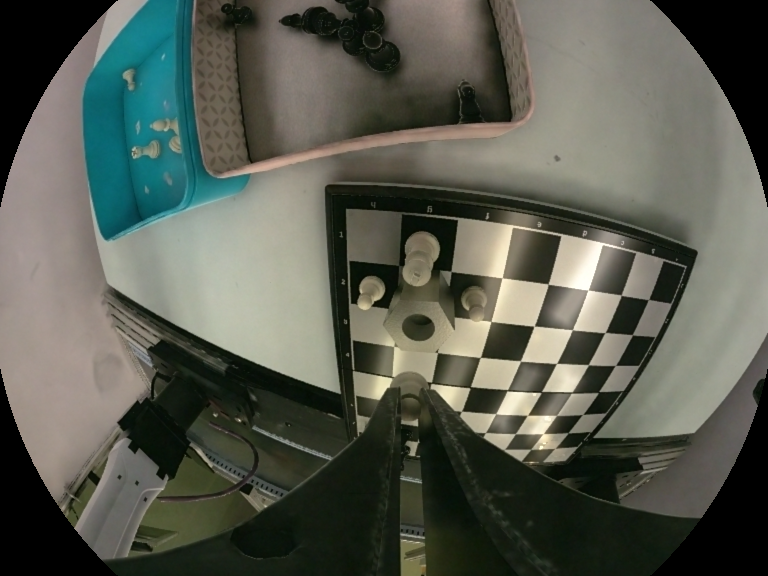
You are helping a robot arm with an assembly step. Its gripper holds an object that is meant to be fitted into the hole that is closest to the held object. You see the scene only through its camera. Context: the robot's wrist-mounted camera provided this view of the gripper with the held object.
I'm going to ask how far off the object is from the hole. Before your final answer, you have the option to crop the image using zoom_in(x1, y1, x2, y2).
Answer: zoom_in(320, 290, 520, 490)
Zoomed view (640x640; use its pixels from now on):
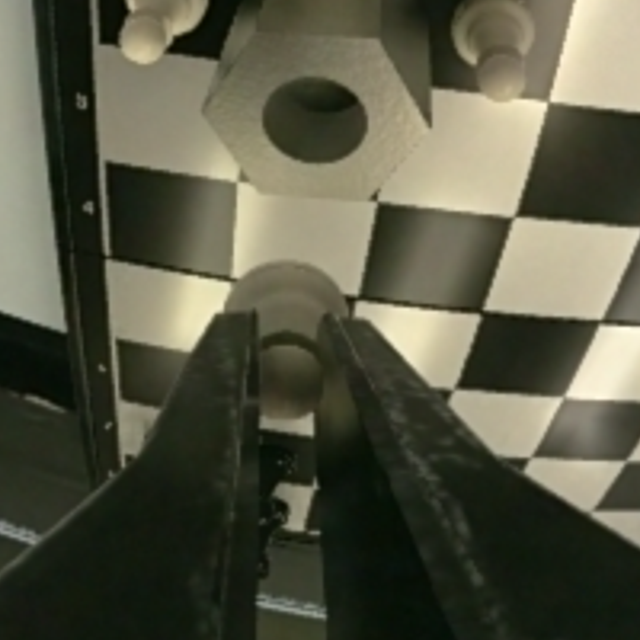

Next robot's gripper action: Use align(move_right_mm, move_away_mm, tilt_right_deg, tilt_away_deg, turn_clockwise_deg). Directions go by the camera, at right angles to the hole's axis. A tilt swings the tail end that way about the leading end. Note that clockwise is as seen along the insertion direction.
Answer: align(-0.8, -4.8, -4, 28, 0)
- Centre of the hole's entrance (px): [314, 122]
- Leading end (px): [285, 316]
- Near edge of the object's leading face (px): [294, 258]
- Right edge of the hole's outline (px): [367, 130]
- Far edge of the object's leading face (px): [276, 371]
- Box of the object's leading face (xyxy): [223, 258, 347, 371]
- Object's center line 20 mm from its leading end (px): [284, 382]
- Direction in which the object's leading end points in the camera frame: [0.09, 0.00, 1.00]
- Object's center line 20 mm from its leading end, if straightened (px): [260, 444]
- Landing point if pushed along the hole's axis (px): [315, 146]
